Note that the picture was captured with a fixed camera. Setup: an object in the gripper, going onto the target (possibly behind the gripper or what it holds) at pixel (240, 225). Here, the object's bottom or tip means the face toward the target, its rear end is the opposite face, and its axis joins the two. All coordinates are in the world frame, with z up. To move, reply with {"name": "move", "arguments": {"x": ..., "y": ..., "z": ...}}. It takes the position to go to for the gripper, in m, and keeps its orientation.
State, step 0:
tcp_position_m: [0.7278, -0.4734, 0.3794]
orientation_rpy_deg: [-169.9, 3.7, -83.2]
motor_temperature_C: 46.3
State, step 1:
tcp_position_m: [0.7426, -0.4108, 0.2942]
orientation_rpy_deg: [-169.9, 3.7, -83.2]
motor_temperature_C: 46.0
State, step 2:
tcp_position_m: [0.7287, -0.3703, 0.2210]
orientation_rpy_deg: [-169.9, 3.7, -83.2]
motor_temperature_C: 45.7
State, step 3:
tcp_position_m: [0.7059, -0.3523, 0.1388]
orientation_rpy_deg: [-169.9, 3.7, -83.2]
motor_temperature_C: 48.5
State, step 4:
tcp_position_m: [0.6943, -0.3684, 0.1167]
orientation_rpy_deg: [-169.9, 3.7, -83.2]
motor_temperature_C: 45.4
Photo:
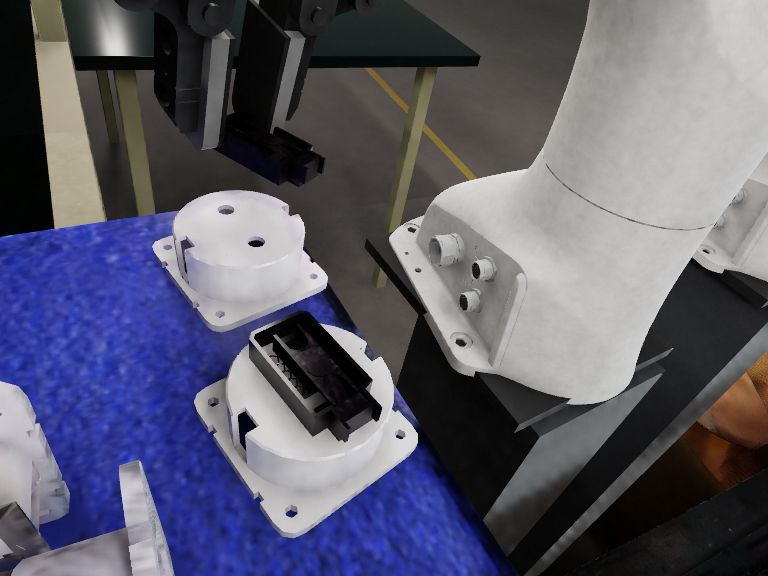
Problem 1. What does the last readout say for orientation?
[-169.9, 3.7, -83.2]
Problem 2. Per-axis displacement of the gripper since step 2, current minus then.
[-0.0344, 0.0019, -0.1043]
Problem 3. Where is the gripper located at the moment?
[0.6943, -0.3684, 0.1167]
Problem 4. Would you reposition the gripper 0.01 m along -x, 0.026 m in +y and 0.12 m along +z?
{"name": "move", "arguments": {"x": 0.6843, "y": -0.3424, "z": 0.2367}}
